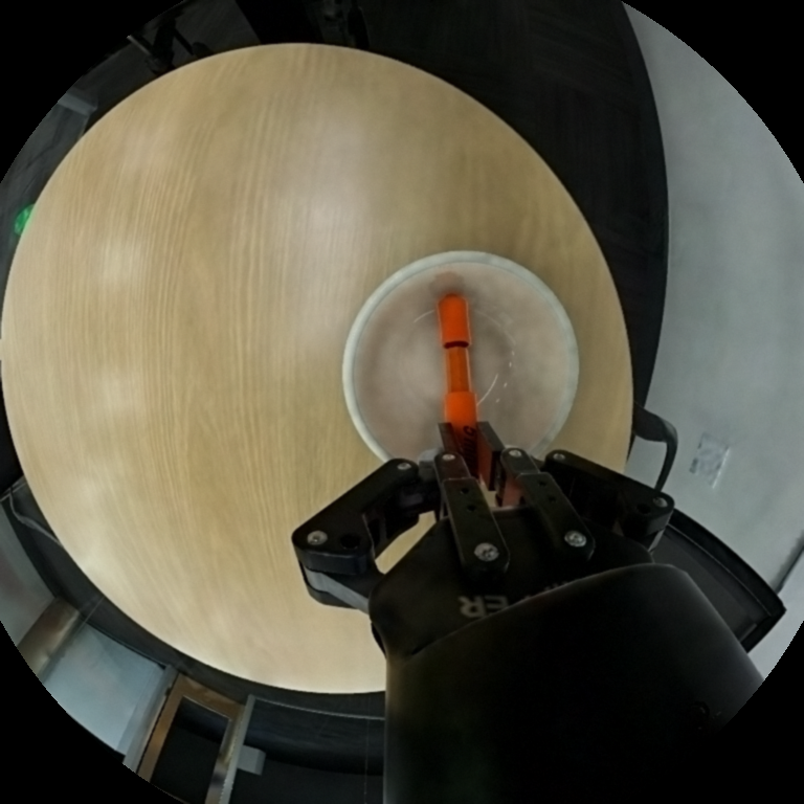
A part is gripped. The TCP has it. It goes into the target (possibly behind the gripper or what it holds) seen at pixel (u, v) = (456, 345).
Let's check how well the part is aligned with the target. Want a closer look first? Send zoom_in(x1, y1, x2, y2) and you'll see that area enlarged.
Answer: zoom_in(380, 340, 490, 450)
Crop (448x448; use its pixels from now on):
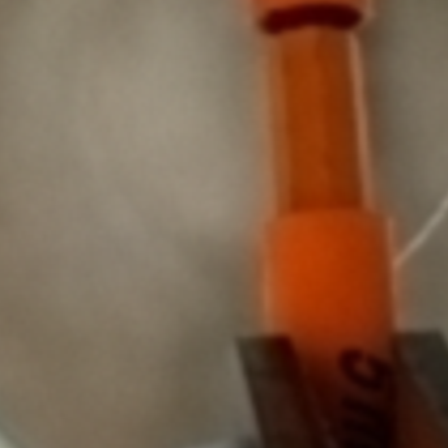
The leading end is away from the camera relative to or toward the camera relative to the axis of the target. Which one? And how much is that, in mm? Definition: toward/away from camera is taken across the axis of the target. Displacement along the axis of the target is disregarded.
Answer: away, 1 mm
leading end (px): (312, 44)
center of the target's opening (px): (311, 21)
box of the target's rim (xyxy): [260, 3, 362, 37]
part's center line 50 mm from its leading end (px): (336, 392)
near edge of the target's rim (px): (310, 3)
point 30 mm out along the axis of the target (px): (329, 225)
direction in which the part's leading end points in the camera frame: [-0.02, -0.97, 0.24]
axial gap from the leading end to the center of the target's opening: 3 mm
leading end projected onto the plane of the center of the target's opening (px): (309, 22)
